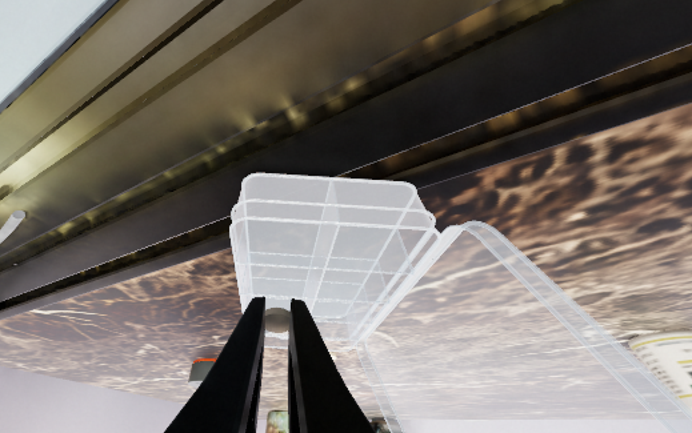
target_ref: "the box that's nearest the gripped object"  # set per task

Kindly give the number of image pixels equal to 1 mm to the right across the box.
2.2
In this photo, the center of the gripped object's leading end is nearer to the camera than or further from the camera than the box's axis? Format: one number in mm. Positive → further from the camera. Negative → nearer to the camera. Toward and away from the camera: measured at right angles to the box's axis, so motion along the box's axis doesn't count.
-16.6
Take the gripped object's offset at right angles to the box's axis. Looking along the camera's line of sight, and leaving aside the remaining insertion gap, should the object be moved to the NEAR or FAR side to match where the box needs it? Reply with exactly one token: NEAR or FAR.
FAR
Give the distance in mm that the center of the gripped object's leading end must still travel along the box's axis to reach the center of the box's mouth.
8.5 mm
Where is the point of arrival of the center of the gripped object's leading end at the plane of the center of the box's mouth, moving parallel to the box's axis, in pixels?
(278, 291)
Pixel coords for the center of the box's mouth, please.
(276, 308)
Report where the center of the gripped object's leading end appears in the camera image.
(277, 314)
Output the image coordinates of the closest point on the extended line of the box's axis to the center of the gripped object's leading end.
(275, 329)
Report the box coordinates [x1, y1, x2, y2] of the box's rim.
[241, 294, 314, 320]
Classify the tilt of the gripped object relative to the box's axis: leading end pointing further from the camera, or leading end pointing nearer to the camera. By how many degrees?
Further, 12°
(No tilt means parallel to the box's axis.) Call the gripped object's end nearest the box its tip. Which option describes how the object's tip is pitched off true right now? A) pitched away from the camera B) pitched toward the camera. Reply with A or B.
A
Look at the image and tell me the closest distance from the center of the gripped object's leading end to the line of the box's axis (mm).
16.6 mm
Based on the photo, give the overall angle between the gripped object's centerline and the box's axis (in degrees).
12°
